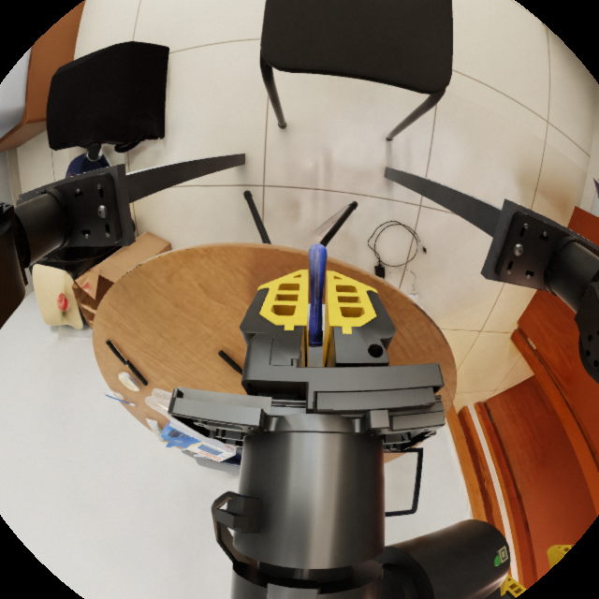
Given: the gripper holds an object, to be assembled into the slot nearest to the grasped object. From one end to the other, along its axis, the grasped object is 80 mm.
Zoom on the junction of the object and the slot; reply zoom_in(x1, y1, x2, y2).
zoom_in(280, 290, 380, 390)
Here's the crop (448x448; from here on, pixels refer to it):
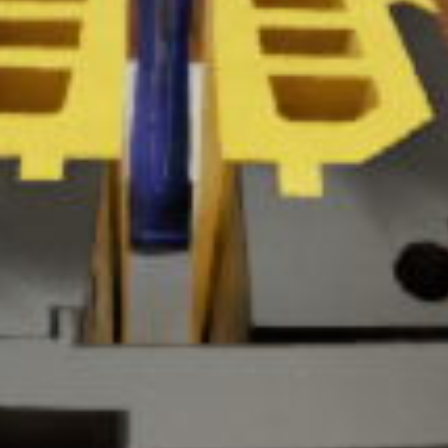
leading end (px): (156, 243)
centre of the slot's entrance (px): (153, 243)
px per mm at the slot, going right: 6.0
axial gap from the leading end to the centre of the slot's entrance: 0 mm
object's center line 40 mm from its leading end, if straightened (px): (165, 44)
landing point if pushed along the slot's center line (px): (156, 243)
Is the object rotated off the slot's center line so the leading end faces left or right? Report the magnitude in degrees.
right, 0.3°
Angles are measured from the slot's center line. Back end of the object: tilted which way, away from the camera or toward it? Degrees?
Toward the camera, 2.3°
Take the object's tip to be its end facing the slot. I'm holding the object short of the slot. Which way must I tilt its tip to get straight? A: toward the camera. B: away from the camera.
A
